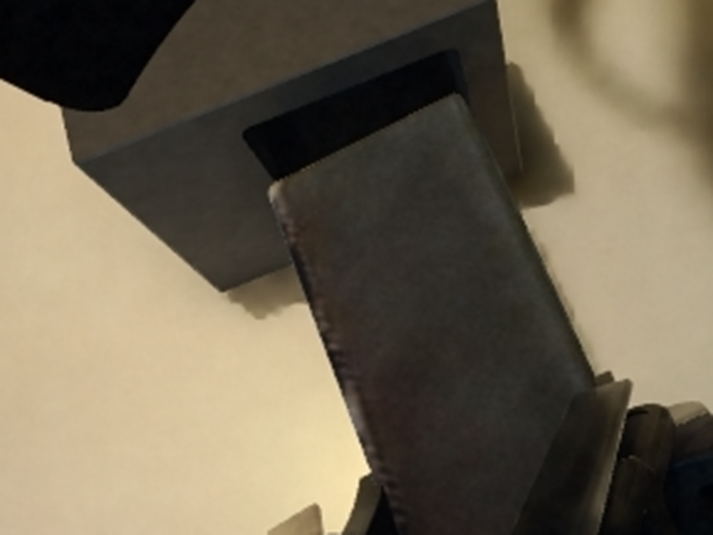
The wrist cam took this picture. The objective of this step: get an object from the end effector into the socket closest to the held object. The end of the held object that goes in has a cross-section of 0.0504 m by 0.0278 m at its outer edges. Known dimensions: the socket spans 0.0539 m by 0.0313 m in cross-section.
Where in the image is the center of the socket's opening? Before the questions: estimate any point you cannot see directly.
(366, 127)
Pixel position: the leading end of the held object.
(379, 160)
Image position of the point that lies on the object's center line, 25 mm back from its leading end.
(415, 248)
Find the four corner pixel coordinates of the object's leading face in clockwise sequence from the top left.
(263, 184), (455, 84), (484, 137), (314, 223)
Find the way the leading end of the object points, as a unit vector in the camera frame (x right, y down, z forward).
[-0.38, -0.89, 0.25]
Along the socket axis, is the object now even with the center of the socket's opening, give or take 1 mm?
no
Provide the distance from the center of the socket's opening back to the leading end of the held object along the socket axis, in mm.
10 mm
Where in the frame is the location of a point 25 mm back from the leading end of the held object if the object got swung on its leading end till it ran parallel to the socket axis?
(412, 245)
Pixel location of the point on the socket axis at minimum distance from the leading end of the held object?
(379, 160)
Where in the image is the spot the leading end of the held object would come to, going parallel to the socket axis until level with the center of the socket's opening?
(366, 126)
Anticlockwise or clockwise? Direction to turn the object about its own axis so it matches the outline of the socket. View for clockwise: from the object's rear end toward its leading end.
clockwise
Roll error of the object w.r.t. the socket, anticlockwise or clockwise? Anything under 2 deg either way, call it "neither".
anticlockwise
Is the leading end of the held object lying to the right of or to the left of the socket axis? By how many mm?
0 mm
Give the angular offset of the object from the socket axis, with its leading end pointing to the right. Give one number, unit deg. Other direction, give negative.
-1
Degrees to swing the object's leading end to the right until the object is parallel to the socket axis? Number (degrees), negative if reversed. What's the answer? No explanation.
1
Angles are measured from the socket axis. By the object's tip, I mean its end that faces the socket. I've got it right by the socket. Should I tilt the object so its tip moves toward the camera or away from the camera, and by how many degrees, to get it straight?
Tip away from the camera, 5°
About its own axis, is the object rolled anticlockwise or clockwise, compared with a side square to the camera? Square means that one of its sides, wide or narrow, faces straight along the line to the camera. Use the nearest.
anticlockwise
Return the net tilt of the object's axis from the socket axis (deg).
5 deg
